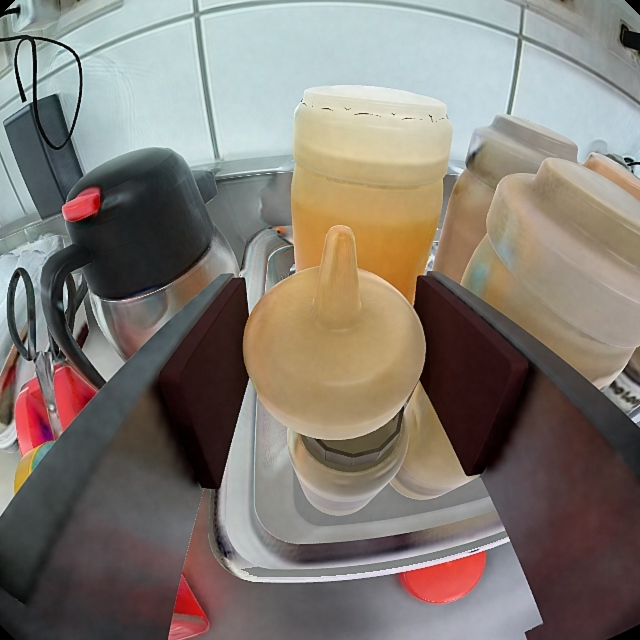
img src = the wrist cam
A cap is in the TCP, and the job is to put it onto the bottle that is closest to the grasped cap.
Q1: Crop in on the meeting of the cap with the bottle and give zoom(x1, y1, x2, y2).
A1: zoom(190, 160, 550, 520)
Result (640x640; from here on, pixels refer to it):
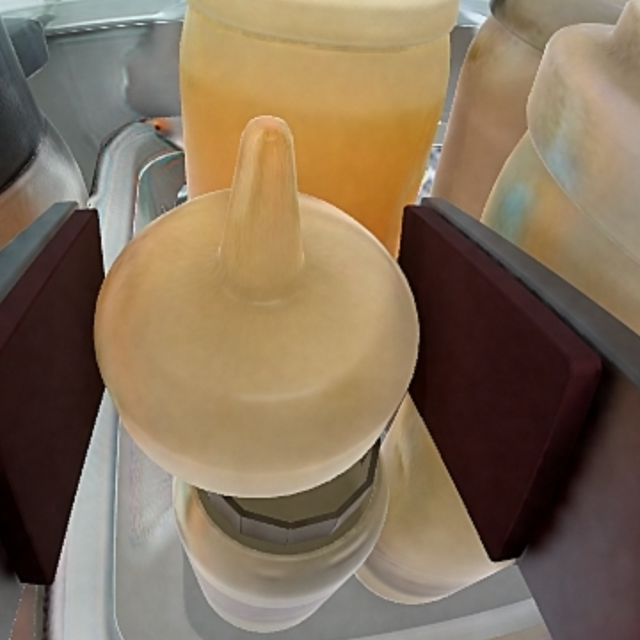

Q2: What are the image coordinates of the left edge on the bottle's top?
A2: (199,431)

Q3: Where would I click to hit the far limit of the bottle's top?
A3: (296,364)

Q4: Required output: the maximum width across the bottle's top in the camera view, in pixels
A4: 182 px

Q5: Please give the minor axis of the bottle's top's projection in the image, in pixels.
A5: 162 px

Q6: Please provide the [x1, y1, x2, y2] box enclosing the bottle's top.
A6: [198, 364, 379, 527]

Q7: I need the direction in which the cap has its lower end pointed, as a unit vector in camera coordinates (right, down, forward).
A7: [0.01, 0.60, 0.80]

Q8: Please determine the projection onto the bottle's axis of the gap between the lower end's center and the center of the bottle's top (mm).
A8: 32.2 mm

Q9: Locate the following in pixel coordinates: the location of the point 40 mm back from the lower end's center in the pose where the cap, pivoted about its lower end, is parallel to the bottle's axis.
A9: (259,115)

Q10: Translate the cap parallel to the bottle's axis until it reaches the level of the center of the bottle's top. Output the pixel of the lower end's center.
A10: (252,449)

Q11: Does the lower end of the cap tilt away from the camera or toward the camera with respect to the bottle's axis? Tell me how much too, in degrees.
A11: away, 4.4°

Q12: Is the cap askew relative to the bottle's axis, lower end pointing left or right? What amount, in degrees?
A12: left, 1.4°

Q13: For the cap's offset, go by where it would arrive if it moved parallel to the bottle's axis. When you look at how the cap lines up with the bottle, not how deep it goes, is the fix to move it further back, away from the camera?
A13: Yes

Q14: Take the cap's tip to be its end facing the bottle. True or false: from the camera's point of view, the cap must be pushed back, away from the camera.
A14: True
